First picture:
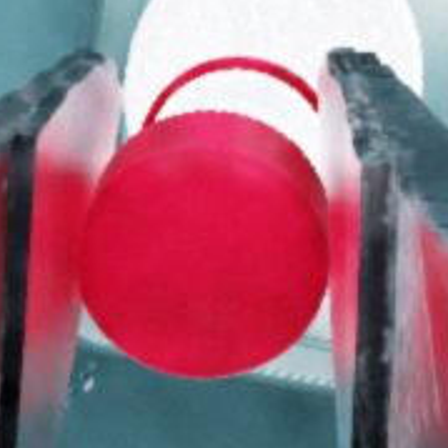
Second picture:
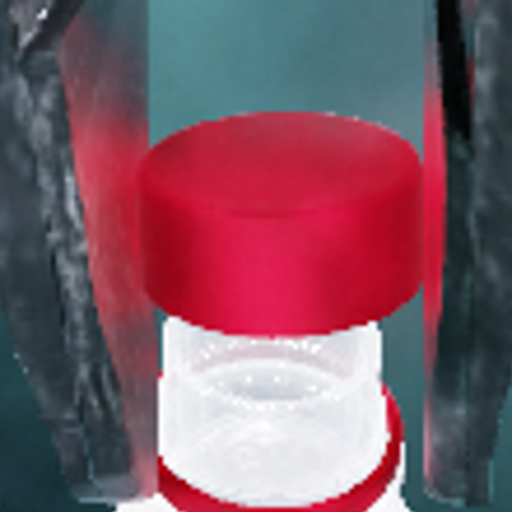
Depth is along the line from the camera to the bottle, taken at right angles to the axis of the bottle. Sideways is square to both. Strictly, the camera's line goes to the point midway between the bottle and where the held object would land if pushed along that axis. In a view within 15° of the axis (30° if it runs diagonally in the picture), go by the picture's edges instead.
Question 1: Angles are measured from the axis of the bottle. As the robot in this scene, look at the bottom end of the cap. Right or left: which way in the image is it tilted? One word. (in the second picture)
right
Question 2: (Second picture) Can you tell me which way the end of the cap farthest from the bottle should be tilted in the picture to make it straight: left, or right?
Right
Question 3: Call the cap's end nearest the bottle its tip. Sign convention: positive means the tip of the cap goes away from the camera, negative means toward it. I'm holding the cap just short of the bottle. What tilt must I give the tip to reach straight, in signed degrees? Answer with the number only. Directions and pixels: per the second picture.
8.7
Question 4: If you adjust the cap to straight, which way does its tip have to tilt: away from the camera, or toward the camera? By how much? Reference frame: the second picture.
Away from the camera, 8.7 degrees
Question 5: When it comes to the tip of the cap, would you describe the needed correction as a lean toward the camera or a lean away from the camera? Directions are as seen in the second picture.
Away
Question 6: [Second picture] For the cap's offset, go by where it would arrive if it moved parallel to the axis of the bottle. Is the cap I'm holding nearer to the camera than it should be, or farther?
It's farther than it should be.
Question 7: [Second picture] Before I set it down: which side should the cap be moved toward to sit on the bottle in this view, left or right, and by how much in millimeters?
Left, 0.9 millimeters
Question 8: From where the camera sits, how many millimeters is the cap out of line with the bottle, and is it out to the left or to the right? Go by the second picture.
0.9 mm, to the right
